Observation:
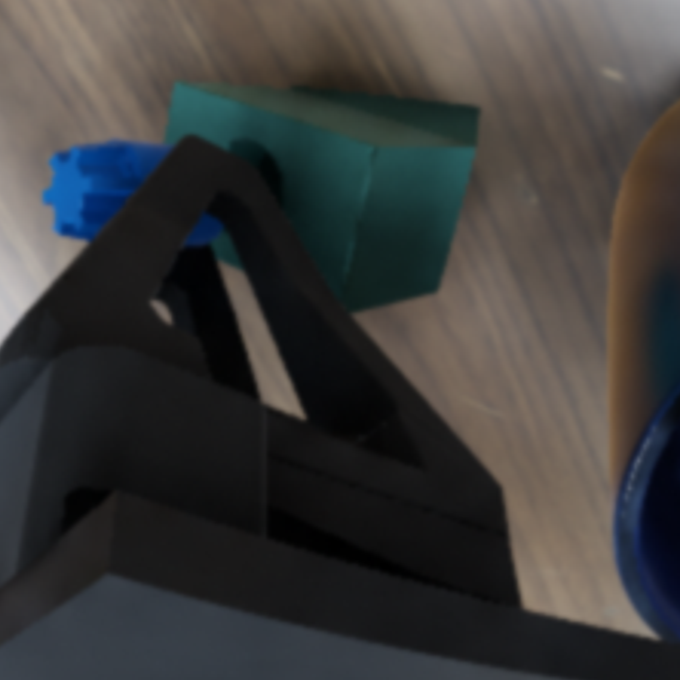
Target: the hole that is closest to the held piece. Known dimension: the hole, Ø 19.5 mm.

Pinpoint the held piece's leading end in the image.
(200, 196)

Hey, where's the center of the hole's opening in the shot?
(243, 189)

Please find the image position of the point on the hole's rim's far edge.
(206, 191)

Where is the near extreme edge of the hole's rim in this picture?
(282, 186)

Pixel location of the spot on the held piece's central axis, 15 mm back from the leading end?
(133, 193)

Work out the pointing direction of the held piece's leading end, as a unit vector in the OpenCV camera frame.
[0.79, 0.02, 0.61]

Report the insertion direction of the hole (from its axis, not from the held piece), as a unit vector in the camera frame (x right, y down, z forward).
[0.73, -0.06, 0.69]

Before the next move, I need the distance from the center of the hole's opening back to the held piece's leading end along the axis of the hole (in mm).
12.2 mm

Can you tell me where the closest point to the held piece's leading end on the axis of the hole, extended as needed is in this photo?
(198, 191)

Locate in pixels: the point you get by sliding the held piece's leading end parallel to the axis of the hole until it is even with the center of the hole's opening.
(244, 194)

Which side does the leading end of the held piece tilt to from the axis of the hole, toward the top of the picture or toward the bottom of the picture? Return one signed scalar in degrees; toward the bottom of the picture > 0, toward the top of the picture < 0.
5

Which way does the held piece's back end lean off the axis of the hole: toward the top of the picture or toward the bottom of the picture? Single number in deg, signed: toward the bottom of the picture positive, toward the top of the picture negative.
-5

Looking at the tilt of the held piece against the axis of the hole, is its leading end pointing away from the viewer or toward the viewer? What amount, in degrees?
toward, 5 degrees

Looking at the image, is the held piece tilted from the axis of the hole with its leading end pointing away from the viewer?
no

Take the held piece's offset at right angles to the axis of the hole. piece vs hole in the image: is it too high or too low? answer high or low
low

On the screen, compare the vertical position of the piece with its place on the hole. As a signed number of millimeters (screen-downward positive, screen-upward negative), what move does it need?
-1.0 mm
